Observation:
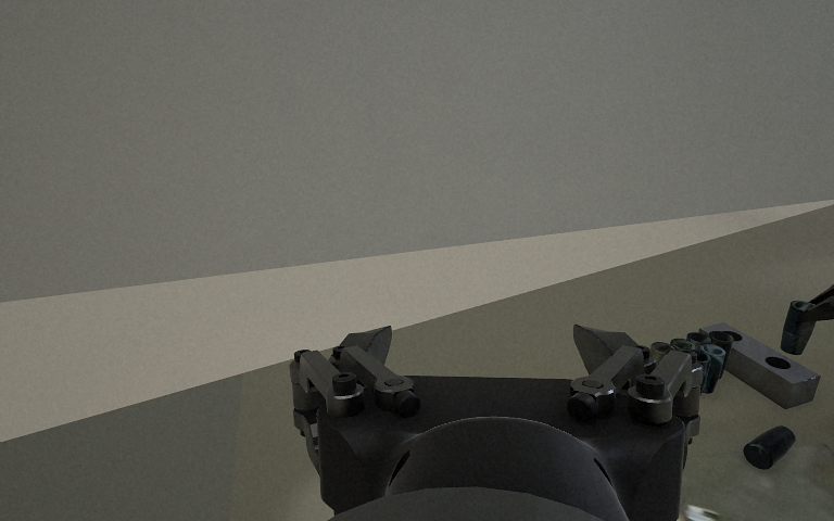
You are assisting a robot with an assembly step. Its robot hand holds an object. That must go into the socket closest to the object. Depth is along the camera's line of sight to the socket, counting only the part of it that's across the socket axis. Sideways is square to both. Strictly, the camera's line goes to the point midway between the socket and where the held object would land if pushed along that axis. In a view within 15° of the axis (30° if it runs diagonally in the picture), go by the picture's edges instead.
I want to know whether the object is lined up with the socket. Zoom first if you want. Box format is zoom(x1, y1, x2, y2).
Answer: zoom(714, 300, 834, 420)
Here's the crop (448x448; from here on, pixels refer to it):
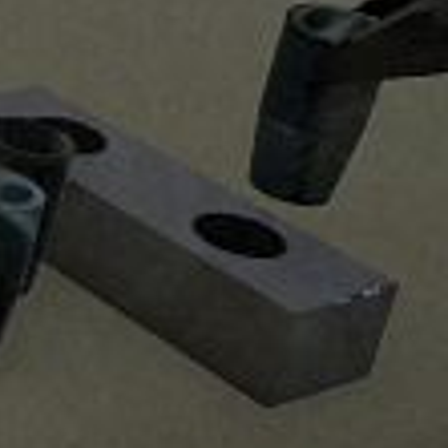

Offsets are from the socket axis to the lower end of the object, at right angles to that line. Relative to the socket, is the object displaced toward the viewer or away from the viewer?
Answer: Toward the viewer

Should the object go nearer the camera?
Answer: No

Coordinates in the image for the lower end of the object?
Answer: (289, 186)

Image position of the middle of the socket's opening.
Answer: (239, 235)

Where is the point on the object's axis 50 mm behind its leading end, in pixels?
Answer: (338, 31)

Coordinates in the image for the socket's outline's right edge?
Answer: (286, 249)

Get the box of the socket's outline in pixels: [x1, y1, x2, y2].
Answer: [193, 213, 286, 258]

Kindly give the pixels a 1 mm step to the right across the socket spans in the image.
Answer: 4.3

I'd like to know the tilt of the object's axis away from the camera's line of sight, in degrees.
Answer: 61°

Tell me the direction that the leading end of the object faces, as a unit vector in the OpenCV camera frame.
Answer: [0.06, 0.91, 0.41]

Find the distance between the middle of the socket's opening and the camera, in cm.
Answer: 66.0 cm

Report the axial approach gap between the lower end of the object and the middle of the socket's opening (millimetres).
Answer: 26.4 mm

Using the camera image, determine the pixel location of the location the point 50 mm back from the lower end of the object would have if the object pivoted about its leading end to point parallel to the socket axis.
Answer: (336, 30)

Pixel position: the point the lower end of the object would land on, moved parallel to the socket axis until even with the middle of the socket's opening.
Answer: (265, 264)
